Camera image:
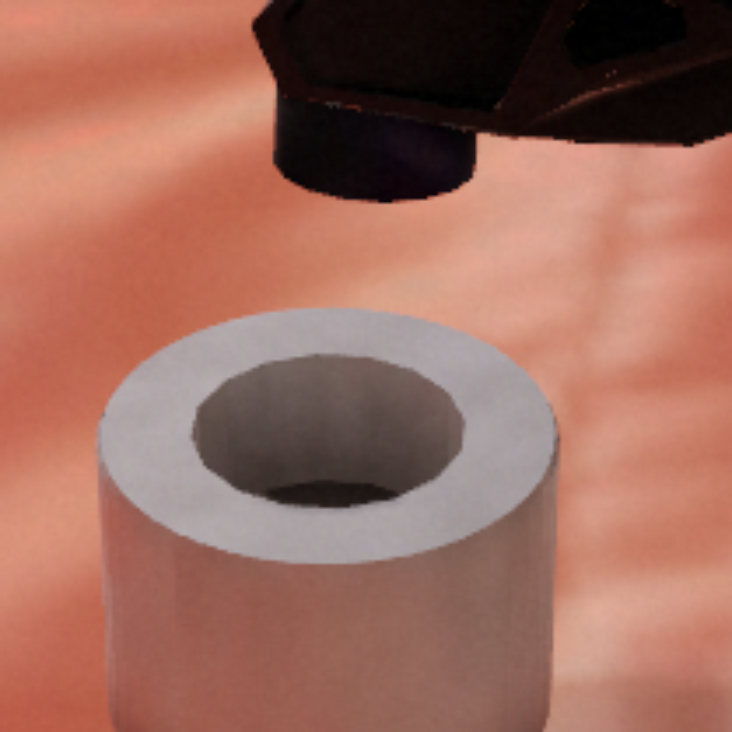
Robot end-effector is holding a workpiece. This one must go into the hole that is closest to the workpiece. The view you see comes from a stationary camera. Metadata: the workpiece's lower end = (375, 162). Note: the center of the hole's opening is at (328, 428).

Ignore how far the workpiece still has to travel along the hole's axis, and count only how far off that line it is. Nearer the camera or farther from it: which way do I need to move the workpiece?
Nearer the camera.
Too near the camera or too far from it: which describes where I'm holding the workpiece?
Too far from it.
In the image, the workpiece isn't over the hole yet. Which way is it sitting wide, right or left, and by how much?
Right, 3 mm
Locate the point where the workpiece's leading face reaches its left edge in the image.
(272, 158)
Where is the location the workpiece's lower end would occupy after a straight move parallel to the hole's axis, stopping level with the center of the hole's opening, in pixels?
(374, 420)
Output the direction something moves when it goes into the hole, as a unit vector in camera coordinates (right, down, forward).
[-0.01, 0.86, 0.51]
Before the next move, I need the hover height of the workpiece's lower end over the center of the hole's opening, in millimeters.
23 mm
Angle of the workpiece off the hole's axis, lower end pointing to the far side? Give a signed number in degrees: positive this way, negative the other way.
-7.0
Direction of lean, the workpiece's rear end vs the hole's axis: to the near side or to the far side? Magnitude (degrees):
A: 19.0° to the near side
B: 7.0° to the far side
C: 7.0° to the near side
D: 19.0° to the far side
B
